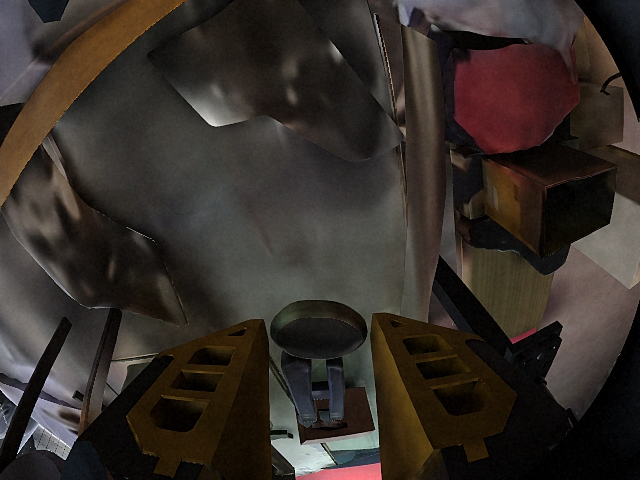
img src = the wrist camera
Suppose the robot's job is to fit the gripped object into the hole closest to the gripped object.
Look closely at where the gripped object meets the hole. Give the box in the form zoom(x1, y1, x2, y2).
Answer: zoom(250, 300, 430, 480)
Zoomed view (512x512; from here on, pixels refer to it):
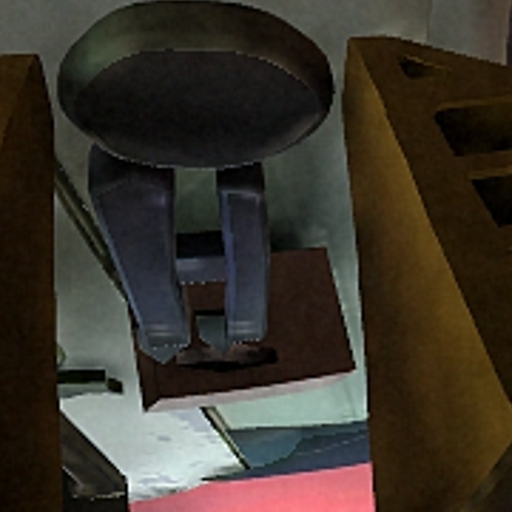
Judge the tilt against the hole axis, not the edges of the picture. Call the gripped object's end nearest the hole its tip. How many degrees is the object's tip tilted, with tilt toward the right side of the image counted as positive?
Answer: 15.5°
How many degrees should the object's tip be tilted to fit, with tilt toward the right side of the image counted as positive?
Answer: -15.5°
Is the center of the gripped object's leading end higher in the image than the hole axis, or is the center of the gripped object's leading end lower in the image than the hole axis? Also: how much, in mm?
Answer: 5.9 mm lower
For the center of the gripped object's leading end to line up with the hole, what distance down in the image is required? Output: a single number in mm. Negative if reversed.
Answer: -5.9
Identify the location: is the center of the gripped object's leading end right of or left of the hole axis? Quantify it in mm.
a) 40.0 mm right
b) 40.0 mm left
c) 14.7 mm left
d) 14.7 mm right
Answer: c
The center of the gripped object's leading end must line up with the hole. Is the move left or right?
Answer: Right
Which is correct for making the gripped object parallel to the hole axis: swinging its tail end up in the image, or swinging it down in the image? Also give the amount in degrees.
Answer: 1.1° down
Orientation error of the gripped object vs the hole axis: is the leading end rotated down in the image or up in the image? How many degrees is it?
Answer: 1.1° down
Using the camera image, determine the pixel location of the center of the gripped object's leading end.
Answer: (193, 357)
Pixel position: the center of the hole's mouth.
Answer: (228, 358)
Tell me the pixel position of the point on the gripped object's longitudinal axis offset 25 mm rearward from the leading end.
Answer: (188, 329)
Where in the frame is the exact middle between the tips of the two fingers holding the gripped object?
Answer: (195, 72)
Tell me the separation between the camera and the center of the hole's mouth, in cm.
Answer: 24.1 cm
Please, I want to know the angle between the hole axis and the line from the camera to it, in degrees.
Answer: 20.1
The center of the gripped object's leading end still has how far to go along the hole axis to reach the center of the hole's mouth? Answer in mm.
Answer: 23.7 mm
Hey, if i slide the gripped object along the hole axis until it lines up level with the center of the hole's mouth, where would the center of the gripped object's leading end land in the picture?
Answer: (173, 376)
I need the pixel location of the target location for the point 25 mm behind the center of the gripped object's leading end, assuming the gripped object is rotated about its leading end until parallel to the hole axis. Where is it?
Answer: (220, 331)
